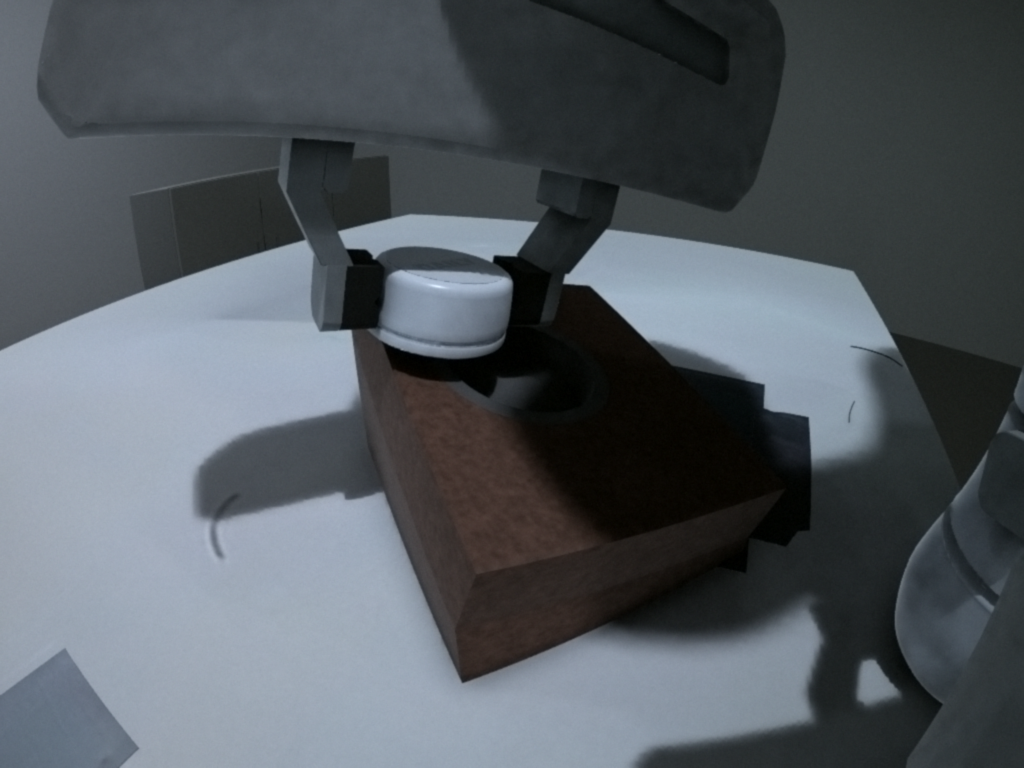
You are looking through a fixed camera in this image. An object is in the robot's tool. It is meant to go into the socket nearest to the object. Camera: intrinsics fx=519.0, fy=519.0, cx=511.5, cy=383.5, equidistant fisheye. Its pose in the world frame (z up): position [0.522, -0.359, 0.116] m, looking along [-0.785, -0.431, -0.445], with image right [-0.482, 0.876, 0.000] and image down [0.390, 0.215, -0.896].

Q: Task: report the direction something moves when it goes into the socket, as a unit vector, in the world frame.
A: [0.00, -0.29, -0.96]

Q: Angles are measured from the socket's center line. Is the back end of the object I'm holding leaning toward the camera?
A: No.

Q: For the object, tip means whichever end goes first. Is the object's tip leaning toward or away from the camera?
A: It's leaning toward the camera.

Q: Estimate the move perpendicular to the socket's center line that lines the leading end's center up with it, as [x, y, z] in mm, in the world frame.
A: [-13.9, 22.0, -6.6]

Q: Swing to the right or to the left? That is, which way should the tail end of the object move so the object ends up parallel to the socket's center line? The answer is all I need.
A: right

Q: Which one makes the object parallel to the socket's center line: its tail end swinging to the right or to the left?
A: right

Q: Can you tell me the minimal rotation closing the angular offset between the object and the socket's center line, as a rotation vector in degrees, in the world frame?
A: [-6, 5, -1]

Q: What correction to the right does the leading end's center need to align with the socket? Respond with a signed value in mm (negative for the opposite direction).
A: 26.7

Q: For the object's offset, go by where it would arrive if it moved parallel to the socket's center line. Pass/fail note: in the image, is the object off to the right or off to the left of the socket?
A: Off to the left

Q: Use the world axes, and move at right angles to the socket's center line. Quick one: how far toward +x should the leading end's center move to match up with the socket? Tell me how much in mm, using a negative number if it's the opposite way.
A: -13.9

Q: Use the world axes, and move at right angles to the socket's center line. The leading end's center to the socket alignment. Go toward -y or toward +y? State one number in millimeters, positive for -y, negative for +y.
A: -22.0

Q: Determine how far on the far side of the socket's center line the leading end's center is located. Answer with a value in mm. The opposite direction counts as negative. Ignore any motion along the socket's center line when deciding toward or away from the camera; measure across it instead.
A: -2.7
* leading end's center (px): [434, 327]
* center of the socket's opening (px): [520, 361]
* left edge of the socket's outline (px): [445, 341]
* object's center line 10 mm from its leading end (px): [439, 293]
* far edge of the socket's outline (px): [524, 326]
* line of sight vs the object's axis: 67.8°
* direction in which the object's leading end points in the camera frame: [-0.21, 0.87, 0.45]
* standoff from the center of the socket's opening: 5.4 mm
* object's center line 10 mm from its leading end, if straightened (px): [440, 295]
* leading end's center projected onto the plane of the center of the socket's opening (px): [430, 343]
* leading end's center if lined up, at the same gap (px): [525, 346]
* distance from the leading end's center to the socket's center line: 26.8 mm
